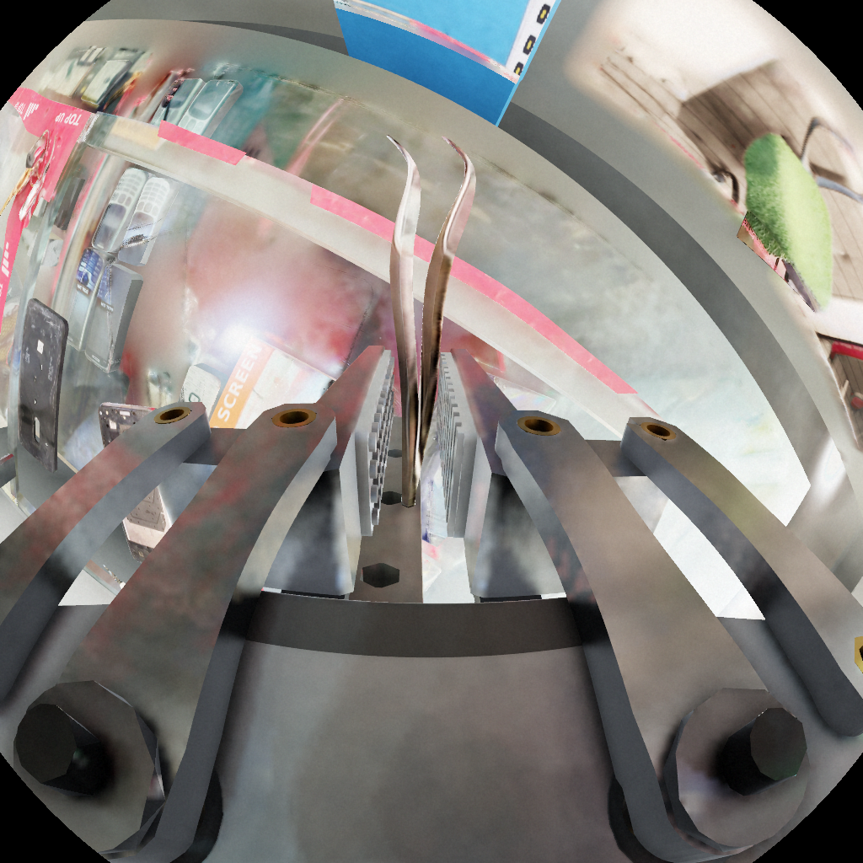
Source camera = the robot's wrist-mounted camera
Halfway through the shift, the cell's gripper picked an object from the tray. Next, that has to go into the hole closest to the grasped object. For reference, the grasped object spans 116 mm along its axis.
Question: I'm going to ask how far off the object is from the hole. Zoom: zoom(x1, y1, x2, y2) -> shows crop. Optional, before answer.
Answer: zoom(330, 430, 460, 560)
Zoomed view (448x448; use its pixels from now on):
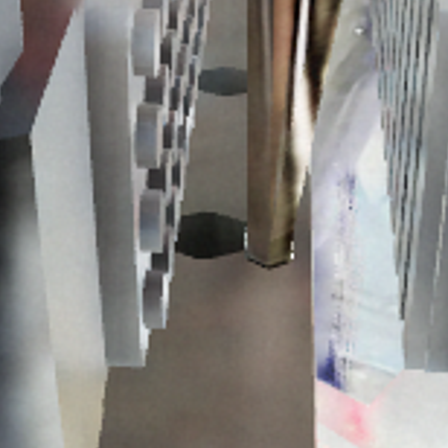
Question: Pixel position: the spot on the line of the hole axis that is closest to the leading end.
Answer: (205, 224)
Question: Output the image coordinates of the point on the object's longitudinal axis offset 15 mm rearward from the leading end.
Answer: (276, 135)
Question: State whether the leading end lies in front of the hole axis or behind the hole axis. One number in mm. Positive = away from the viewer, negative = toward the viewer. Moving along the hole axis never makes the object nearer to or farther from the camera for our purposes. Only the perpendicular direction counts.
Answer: -5.8
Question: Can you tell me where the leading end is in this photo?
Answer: (268, 253)
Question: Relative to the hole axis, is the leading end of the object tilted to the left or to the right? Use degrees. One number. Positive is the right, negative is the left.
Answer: -1
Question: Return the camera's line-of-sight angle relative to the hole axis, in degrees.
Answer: 61
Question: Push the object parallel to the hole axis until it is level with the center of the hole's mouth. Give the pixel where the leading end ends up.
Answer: (267, 264)
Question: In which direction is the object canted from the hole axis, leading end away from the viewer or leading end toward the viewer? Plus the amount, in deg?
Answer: 10° away
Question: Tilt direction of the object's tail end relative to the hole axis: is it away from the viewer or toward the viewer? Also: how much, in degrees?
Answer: 10° toward
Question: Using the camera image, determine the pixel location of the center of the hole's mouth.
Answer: (205, 234)
